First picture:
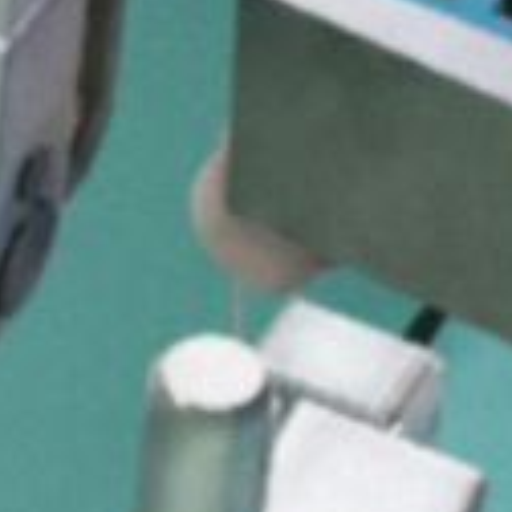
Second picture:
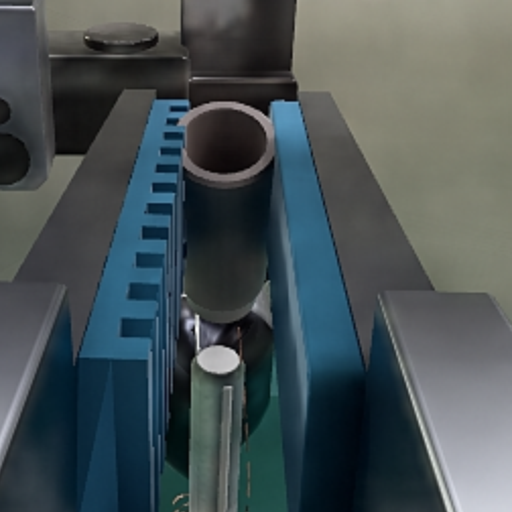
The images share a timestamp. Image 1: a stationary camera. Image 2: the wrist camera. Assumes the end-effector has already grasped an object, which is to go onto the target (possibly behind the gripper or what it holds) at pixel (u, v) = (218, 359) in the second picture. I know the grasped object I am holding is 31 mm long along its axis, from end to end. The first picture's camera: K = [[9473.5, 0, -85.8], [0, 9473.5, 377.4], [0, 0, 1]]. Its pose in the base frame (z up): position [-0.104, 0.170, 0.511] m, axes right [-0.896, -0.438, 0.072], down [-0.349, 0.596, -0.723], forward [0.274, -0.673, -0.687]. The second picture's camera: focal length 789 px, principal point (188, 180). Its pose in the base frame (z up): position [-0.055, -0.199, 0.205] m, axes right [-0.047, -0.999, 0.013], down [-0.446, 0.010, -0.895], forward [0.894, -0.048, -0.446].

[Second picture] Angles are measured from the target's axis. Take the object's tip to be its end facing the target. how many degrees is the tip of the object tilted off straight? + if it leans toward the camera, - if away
-27°
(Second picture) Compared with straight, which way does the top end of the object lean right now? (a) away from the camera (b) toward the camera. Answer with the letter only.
b
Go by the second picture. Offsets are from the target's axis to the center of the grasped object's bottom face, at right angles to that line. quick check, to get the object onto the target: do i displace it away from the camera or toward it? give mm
away from the camera, 1.8 mm
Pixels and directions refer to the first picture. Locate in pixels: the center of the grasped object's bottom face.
(261, 223)
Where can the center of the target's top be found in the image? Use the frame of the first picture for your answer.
(213, 370)
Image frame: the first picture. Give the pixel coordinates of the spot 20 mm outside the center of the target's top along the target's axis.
(246, 114)
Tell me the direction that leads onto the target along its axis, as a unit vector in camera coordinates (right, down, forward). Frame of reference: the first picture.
[-0.07, 0.72, 0.69]
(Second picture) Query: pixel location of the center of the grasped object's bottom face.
(221, 291)
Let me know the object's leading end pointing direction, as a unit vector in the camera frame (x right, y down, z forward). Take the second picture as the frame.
[0.02, 0.60, 0.80]
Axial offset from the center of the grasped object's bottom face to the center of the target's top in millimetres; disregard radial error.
12.5 mm
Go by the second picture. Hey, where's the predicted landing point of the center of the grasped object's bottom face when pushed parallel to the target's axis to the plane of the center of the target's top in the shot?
(218, 367)
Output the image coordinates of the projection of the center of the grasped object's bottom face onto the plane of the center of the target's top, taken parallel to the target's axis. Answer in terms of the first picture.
(240, 382)
